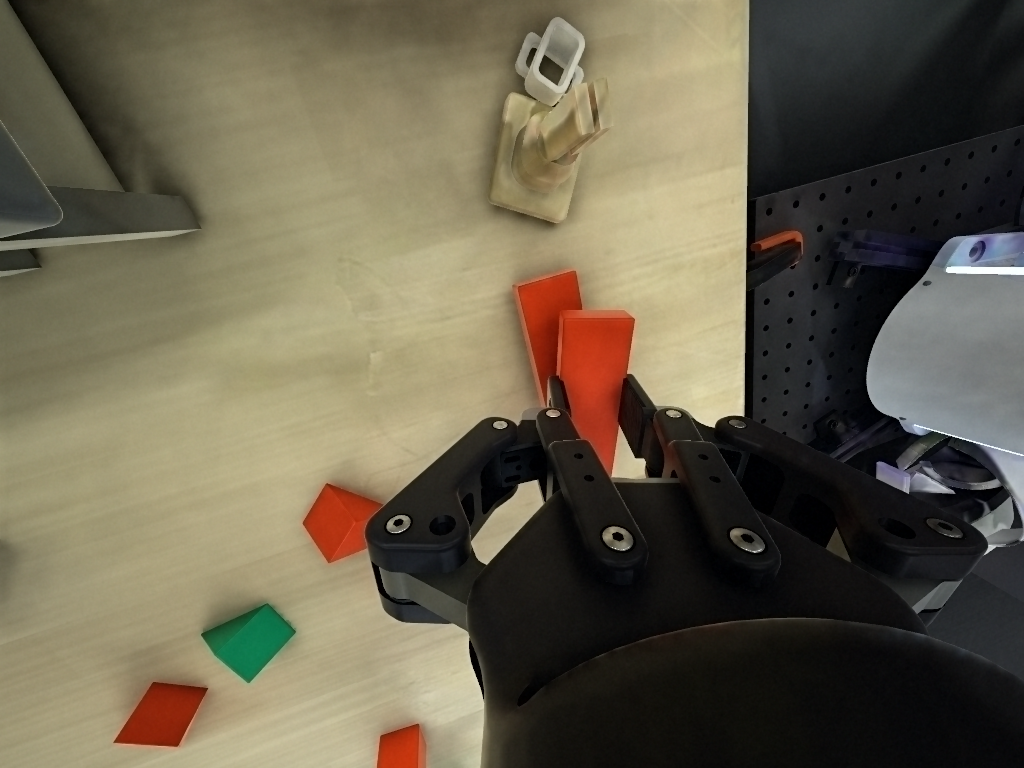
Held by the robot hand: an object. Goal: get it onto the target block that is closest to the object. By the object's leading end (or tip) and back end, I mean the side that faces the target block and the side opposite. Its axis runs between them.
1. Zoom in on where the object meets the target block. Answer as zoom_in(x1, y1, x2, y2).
zoom_in(410, 160, 750, 500)
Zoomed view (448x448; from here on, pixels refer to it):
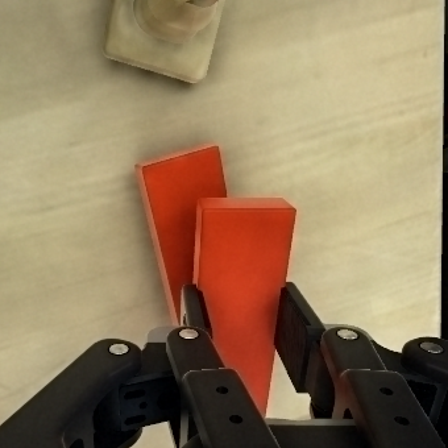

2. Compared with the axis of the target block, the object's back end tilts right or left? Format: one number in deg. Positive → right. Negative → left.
-12

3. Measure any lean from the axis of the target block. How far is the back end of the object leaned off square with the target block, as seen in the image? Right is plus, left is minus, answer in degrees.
-12°

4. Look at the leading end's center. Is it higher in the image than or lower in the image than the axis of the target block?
Lower

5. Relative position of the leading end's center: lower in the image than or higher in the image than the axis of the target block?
Lower

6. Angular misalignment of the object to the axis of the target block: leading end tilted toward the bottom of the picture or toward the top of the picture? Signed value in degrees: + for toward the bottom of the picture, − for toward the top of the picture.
-6

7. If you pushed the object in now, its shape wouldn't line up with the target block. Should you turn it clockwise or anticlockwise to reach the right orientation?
Turn it anticlockwise.

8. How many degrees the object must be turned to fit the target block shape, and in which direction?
13° counterclockwise

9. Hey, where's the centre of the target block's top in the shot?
[204, 270]

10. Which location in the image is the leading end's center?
[229, 312]

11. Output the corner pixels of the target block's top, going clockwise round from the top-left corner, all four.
[140, 166], [220, 143], [256, 355], [190, 377]

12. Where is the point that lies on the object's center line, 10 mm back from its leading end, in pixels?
[234, 326]

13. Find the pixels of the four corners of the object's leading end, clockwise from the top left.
[197, 197], [284, 196], [255, 405], [185, 406]

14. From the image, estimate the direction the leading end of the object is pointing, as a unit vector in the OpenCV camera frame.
[0.00, -0.44, 0.90]

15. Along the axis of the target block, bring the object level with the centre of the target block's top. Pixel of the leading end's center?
[217, 301]
